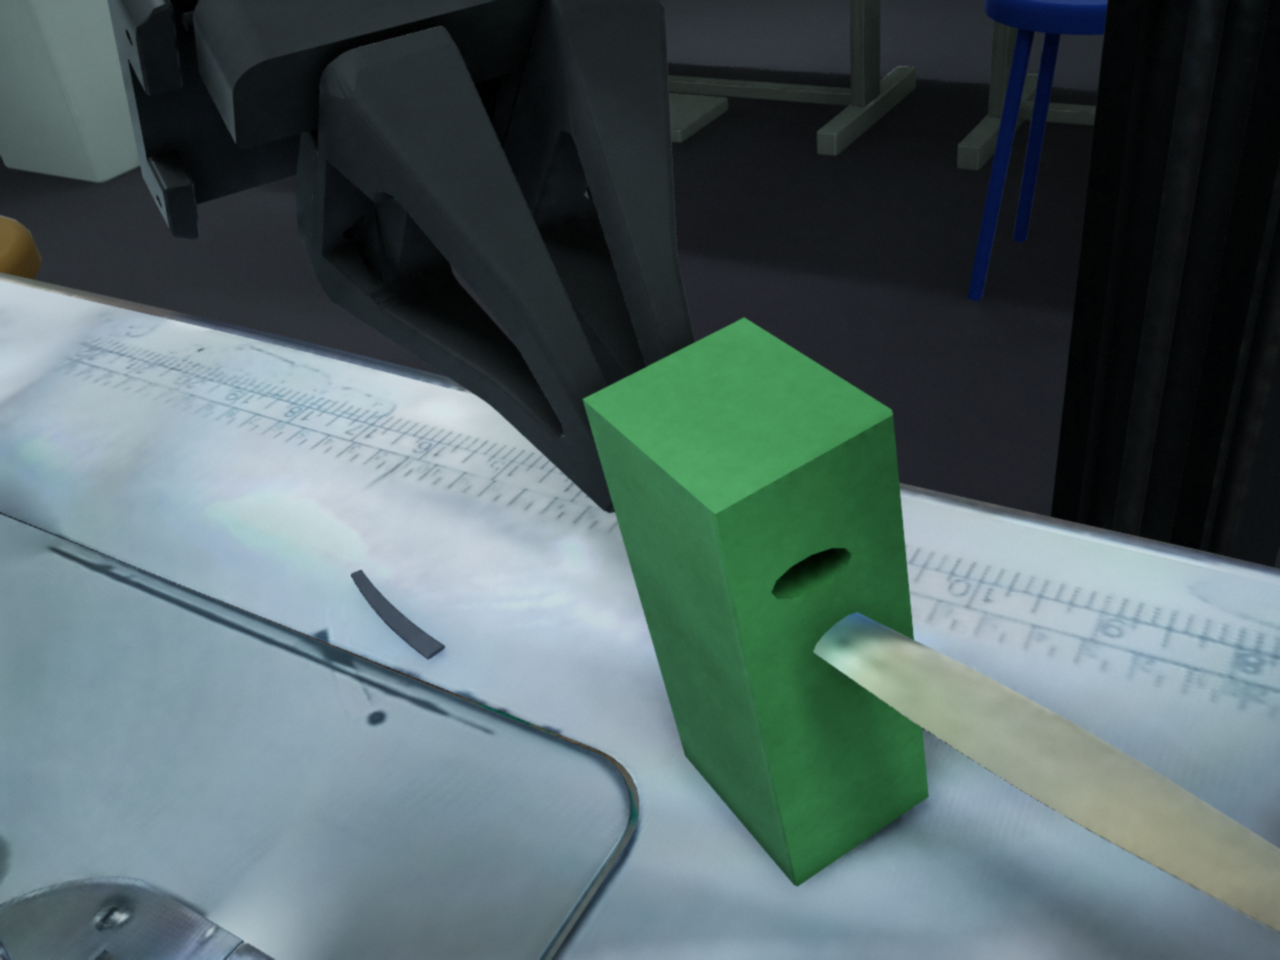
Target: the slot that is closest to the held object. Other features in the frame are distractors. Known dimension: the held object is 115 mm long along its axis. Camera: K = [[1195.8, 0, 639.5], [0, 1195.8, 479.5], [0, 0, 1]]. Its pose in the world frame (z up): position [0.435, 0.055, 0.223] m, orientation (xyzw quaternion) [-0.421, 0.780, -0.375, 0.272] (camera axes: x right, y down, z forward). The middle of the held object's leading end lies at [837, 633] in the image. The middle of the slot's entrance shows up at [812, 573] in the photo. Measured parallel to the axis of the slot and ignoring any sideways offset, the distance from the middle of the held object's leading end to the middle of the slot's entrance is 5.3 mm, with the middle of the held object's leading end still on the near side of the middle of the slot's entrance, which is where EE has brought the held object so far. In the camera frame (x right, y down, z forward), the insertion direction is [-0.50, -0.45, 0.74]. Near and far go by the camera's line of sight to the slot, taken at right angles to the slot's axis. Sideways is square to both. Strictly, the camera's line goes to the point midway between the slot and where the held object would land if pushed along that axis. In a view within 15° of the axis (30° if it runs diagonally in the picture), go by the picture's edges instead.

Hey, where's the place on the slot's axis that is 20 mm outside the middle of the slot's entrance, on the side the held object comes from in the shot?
[907, 653]
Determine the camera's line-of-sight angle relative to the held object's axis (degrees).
61
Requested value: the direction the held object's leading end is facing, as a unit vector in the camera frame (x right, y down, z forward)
[-0.66, -0.37, 0.65]
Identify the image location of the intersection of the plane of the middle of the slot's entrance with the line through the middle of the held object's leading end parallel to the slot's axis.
[813, 612]
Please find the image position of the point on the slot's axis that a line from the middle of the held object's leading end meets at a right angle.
[835, 593]
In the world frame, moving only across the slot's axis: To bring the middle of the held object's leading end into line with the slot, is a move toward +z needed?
yes
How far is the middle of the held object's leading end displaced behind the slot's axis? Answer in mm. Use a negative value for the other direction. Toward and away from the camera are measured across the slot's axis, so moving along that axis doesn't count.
6
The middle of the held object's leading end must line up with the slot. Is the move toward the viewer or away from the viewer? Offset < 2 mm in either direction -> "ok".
toward
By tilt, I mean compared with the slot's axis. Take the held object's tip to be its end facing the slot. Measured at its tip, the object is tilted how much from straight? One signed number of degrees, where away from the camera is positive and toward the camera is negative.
-7°
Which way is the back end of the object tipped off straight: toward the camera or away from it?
The back end is tipped away from the camera.
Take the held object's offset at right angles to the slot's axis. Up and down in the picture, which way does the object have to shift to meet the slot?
Up
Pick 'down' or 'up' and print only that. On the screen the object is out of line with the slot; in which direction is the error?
down
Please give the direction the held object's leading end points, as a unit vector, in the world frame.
[0.98, 0.20, 0.00]
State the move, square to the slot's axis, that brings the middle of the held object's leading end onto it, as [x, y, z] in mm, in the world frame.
[0.0, 0.1, 7.4]
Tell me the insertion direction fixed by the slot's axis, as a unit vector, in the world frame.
[1.00, 0.00, 0.00]
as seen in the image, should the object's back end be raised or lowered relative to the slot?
it should be lowered.
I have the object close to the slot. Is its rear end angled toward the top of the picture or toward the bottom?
Top
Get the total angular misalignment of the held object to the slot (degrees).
12
